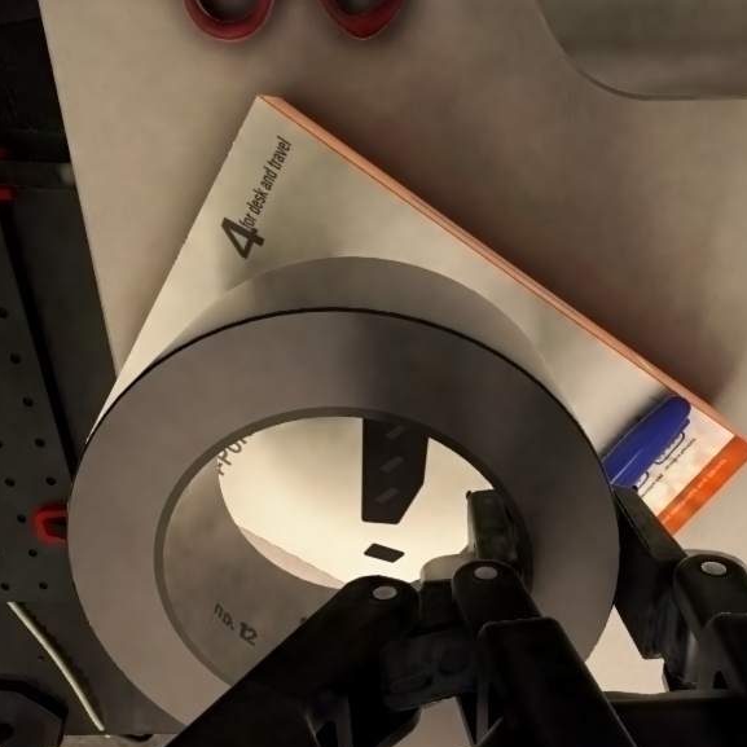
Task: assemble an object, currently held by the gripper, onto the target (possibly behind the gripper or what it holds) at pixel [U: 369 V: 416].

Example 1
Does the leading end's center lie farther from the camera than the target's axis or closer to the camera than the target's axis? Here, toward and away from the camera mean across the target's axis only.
Closer
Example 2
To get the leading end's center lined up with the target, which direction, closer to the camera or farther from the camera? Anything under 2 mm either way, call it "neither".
neither
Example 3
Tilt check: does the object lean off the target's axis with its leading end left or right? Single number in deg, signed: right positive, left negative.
0
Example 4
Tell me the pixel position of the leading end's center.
(356, 477)
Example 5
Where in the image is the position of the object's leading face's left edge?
(142, 453)
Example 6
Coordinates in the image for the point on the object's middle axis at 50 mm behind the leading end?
(343, 583)
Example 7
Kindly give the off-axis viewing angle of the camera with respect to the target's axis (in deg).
22°
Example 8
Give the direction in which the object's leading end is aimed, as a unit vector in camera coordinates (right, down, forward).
[0.02, -0.48, 0.88]
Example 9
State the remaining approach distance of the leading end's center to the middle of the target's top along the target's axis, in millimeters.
48.7 mm
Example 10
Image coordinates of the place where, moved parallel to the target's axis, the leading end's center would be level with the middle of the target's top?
(364, 411)
